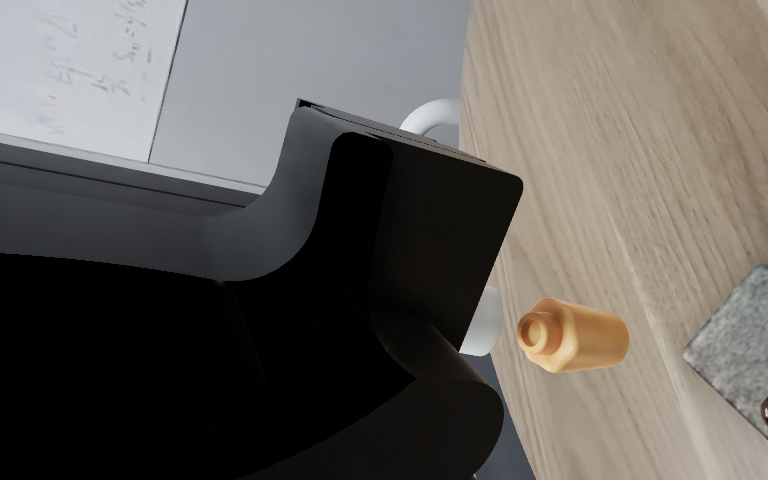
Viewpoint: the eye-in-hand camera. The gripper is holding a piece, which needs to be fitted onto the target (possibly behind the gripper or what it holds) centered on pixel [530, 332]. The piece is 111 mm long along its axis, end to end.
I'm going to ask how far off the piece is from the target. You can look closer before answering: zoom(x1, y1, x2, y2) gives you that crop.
zoom(420, 240, 550, 370)
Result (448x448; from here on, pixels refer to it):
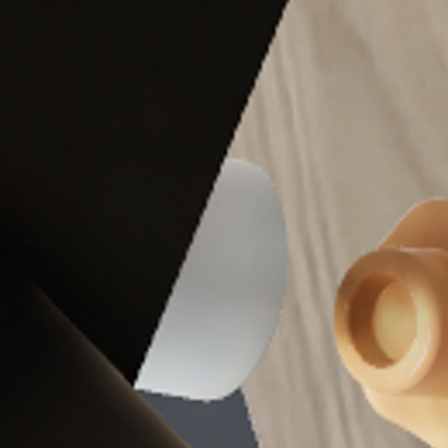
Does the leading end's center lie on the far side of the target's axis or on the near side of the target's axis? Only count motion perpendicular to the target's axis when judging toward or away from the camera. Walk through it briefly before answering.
Leading end at (222, 279), target at (380, 319)
Gap along the axis ≈ 12.5 mm
Pushed straight on, it lands at (349, 290)
Its miss has a component of 31.8 px to the far side
Scale that way ≈ 9.76 px/mm
Offset = 31.8 / 9.76 = 3.3 mm
Final answer: Far side
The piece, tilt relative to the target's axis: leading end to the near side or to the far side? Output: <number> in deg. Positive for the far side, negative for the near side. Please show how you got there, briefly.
If it were straight, the piece would be seen about 49° from end-on
It's seen about 60° from end-on
Its tail end leans 60 - 49 = 11° to the far side, so its leading end points to the near side
Final answer: -11
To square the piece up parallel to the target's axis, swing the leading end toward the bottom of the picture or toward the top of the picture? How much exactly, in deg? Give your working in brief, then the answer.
Leading end at (222, 279)
10 mm back along its center line: (100, 254)
If it were straight, that would be at (112, 269)
The difference has a component of 14.5 px toward the top of the picture
At about 14.3 px/mm, that's 14.5 / 14.3 = 1.0 mm
Its tail end leans asin(1.0 / 10) = 6° that way, so its leading end points toward the bottom of the picture
Final answer: 6° up
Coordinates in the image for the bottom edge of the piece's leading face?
(205, 400)
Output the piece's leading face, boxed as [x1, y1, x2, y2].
[162, 160, 291, 401]
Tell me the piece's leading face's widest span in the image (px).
243
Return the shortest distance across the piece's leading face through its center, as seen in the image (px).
125
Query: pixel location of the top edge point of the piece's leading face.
(239, 160)
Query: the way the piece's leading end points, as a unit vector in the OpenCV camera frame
[0.93, 0.23, 0.30]
